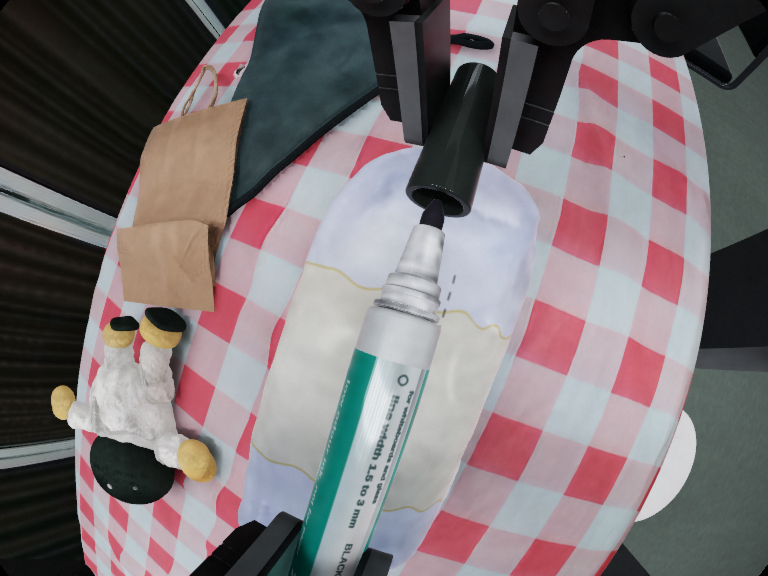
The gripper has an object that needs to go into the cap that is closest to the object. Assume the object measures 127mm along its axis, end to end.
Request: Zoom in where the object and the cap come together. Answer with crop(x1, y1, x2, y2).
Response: crop(340, 140, 510, 310)
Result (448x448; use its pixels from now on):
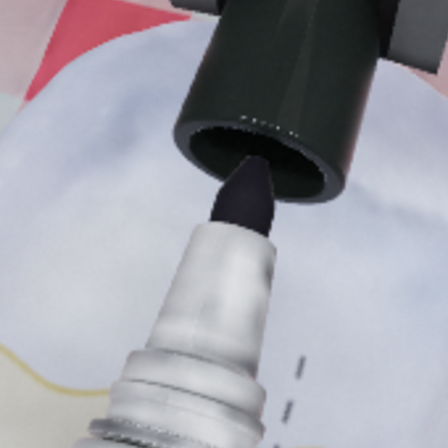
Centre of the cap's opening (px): [256, 164]
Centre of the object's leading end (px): [257, 159]
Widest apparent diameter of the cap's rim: 142 px
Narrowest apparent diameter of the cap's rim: 53 px
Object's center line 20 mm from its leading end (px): [194, 384]
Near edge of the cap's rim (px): [266, 136]
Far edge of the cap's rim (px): [248, 187]
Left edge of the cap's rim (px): [189, 141]
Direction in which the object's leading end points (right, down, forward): [0.29, -0.95, 0.13]
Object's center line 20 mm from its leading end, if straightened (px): [180, 381]
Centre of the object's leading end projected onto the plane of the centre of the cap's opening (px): [262, 144]

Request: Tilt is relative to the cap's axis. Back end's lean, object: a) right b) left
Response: a

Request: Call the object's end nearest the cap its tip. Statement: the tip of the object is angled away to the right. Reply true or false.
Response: false

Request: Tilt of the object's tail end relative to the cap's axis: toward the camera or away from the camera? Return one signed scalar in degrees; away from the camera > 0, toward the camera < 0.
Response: -2

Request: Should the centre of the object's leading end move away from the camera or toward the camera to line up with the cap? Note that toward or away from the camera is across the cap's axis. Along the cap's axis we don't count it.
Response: Away

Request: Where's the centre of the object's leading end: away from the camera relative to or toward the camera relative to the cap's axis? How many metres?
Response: Toward, 0.0047 m
